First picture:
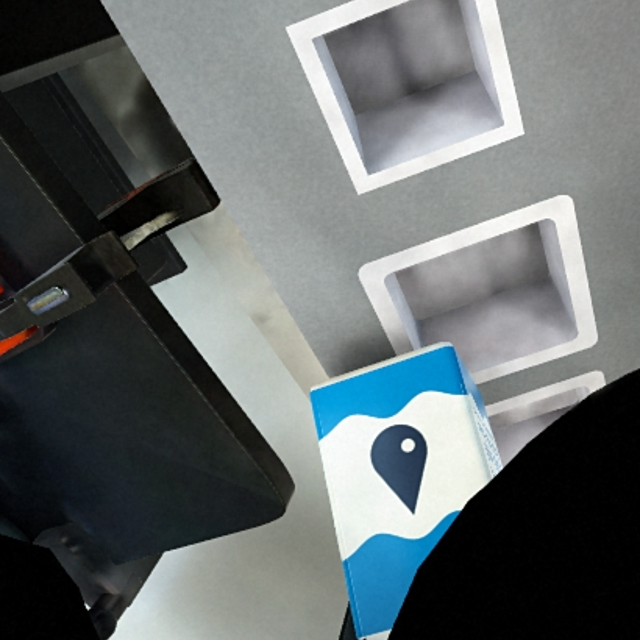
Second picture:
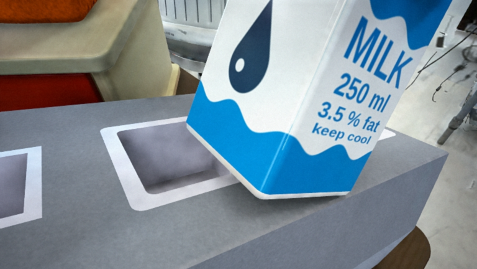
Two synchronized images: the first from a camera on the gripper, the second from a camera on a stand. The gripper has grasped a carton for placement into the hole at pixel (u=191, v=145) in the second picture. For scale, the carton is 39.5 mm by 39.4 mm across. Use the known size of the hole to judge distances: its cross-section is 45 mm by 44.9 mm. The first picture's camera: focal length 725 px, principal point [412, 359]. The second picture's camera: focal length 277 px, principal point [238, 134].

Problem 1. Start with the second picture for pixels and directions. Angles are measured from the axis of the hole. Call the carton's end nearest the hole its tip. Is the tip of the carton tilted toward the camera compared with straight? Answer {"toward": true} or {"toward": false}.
{"toward": true}
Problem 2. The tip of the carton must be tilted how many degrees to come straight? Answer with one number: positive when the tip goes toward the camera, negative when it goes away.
-9.3°
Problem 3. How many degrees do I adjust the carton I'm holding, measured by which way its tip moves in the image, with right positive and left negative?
16.3°
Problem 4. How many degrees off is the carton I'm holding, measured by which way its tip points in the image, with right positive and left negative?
-16.3°
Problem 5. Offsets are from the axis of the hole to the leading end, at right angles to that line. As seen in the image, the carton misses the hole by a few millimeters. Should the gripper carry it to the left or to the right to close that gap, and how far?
To the left, 24.6 mm
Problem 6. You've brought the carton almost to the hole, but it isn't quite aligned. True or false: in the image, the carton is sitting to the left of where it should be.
False
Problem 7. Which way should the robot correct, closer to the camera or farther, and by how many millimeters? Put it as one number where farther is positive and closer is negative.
+19.9 mm
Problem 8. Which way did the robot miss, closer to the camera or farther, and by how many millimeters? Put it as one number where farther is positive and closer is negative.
-19.9 mm
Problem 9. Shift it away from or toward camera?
Away
